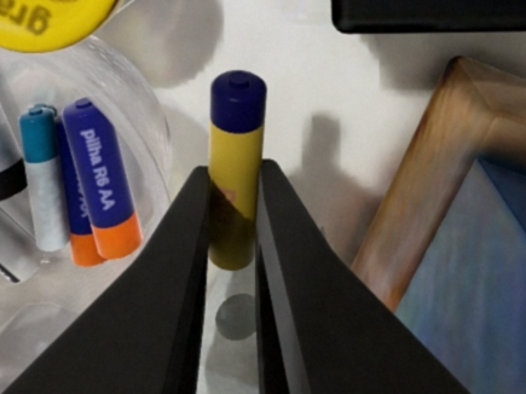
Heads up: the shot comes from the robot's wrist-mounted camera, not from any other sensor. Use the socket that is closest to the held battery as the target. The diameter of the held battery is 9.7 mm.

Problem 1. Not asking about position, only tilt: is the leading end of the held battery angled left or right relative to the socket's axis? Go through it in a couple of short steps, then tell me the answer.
Leading end at (231, 252)
30 mm back along its center line: (236, 133)
If it were straight, that would be at (192, 137)
The difference has a component of 42.8 px right
At about 5.64 px/mm, that's 42.8 / 5.64 = 7.6 mm
Its tail end leans asin(7.6 / 30) = 15° that way, so its leading end points left
Answer: Left
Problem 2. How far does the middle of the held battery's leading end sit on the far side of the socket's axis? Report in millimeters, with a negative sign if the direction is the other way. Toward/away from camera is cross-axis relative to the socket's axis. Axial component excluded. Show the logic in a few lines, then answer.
Leading end at (231, 252), socket at (238, 316)
Gap along the axis ≈ 19.9 mm
Pushed straight in, it lands at (252, 315)
Its miss has a component of 4.8 px to the near side
Scale that way ≈ 4.23 px/mm
Offset = 4.8 / 4.23 = 1.1 mm
Answer: -1.1
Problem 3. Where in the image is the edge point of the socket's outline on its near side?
(246, 338)
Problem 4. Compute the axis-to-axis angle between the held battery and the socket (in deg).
15
